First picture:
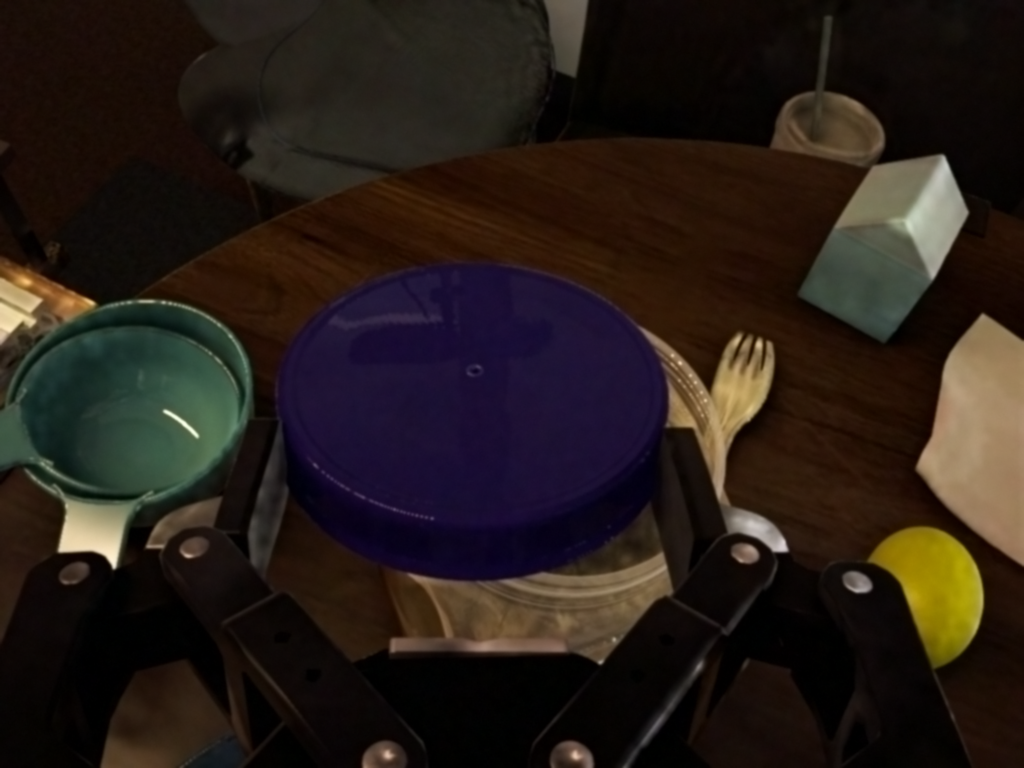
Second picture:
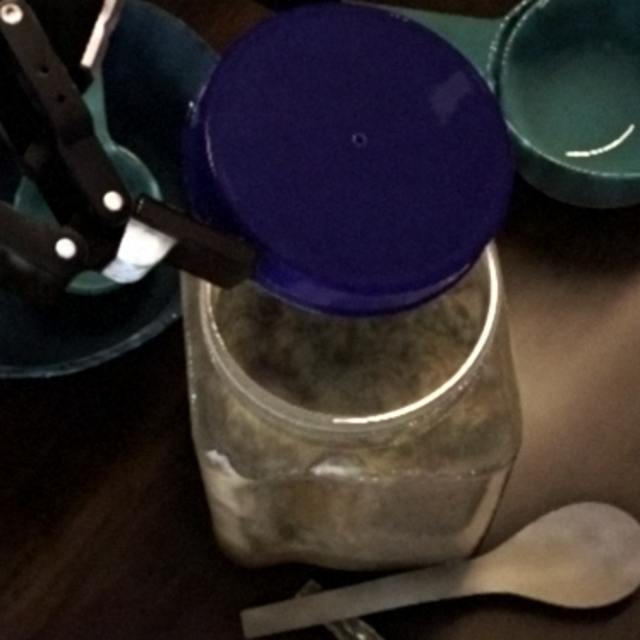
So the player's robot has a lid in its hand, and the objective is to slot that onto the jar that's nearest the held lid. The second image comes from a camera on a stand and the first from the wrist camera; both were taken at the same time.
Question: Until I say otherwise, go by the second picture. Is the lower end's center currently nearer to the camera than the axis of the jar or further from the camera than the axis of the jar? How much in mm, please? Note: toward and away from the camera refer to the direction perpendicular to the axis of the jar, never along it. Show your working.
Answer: The second picture: lower end at [341, 165], jar at [347, 283]
The first picture: lower end at [473, 422], jar at [568, 432]
Let g be the gap along the axis, d the offset away from the second picture's camera, and s the offset to the right in the second picture
s ≈ -3.1 mm
In the second picture it looks 34.1 mm out along the axis: 0.41 g + 0.91 d + 0.01 s = 34.1
In the first picture it looks -4.0 mm out along the axis: 0.49 g - 0.43 d + 0.76 s = -4.0
Solving: g = 21.2 mm, d = 28.0 mm
Final answer: Further, 28.0 mm
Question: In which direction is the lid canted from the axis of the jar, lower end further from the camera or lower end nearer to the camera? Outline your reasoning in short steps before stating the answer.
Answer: Lower end at [341, 165]
10 mm back along its center line: [351, 150]
If it were straight, that would be at [341, 148]
The difference has a component of 1.2 px nearer to the camera
At about 3.07 px/mm, that's 1.2 / 3.07 = 0.4 mm
Its tail end leans asin(0.4 / 10) = 2° that way, so its lower end points further from the camera
Final answer: Further
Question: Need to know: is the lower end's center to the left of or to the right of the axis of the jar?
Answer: Left
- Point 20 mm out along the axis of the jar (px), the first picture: [578, 395]
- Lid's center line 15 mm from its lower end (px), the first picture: [474, 376]
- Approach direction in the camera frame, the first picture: [-0.08, 0.51, 0.85]
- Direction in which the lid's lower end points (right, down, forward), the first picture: [-0.05, 0.74, 0.67]
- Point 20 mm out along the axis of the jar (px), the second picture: [348, 254]
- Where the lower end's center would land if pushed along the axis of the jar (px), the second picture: [339, 199]
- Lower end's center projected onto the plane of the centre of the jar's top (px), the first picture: [470, 460]
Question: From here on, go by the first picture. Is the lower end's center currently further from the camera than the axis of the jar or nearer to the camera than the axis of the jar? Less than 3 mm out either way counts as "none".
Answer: Nearer
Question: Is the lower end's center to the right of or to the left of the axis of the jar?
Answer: Left
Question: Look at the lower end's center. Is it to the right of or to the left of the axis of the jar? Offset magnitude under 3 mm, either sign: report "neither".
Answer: Left
